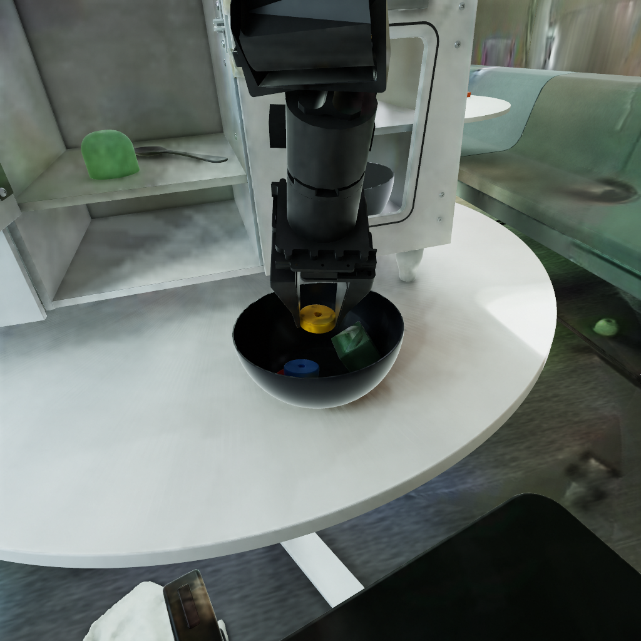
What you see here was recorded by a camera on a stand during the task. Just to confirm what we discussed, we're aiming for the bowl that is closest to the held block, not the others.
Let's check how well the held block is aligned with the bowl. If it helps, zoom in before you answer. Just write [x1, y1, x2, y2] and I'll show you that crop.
[170, 170, 480, 480]
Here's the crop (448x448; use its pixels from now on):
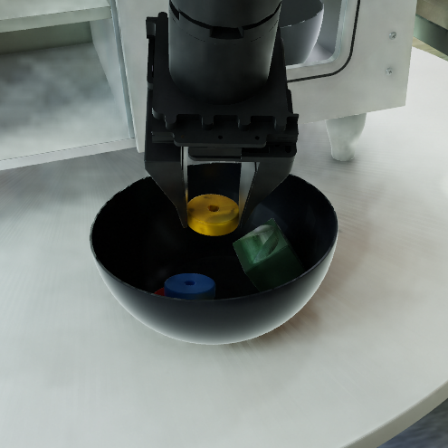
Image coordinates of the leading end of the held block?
[212, 220]
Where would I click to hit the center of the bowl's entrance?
[213, 220]
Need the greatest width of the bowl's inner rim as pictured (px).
244 px
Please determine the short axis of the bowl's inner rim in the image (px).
135 px
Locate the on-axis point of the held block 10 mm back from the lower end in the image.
[213, 208]
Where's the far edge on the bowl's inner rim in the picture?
[209, 163]
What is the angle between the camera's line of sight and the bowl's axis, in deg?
57 degrees
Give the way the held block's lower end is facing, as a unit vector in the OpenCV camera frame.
[-0.07, 0.81, 0.58]
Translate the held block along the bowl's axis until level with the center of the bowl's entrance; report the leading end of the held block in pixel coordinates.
[212, 227]
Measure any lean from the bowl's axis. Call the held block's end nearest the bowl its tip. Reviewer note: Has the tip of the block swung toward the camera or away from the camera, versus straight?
The tip has swung 3° away from the camera.
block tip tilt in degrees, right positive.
-7
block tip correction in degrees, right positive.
7
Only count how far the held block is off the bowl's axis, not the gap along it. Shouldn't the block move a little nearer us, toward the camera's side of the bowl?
No
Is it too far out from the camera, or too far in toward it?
Too far in toward the camera, 8 mm.
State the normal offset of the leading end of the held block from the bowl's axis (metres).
0.008 m
